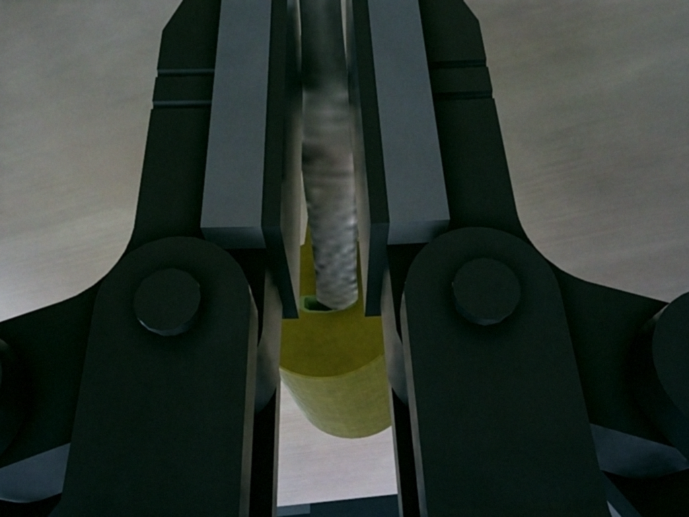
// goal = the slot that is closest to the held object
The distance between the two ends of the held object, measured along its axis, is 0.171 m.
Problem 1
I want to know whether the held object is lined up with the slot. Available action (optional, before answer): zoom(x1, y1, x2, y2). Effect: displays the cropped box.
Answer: zoom(240, 180, 390, 330)
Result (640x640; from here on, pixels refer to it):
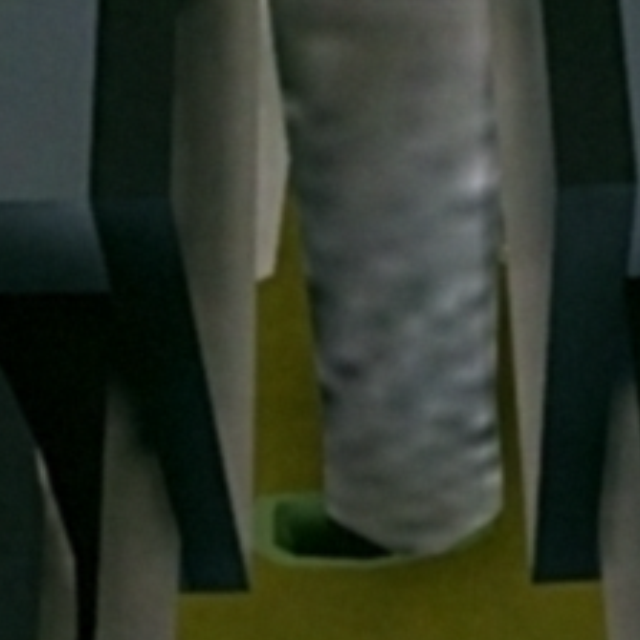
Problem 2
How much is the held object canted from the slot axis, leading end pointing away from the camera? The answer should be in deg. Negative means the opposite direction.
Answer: +6
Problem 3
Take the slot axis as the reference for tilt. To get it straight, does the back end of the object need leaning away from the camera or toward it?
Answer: Away from the camera
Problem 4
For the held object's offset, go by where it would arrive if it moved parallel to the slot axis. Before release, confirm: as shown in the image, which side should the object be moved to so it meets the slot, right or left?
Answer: Left
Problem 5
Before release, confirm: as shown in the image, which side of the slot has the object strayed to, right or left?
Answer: Right
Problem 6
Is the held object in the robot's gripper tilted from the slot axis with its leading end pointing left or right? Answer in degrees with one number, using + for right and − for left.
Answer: -6
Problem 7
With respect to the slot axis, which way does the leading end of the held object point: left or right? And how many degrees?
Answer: 6 degrees left
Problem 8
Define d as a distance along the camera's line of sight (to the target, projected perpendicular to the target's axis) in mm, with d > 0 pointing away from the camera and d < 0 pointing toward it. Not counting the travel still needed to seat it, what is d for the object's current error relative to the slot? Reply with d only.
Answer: -3.2
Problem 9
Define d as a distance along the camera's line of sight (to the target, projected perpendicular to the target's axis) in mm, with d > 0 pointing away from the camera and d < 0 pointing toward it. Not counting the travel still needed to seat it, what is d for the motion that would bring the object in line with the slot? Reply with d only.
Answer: 3.2
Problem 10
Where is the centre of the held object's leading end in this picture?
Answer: (416, 541)
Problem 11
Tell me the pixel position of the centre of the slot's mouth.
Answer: (370, 526)
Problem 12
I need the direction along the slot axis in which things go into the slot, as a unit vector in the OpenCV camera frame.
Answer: [0.15, 0.52, 0.84]
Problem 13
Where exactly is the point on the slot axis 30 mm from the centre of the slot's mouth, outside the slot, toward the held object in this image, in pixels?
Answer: (264, 242)
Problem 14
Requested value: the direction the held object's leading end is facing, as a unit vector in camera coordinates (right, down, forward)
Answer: [0.01, 0.47, 0.89]
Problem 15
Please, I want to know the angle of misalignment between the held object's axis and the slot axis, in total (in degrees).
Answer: 9
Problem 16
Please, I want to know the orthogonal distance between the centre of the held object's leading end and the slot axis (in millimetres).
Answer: 3.9
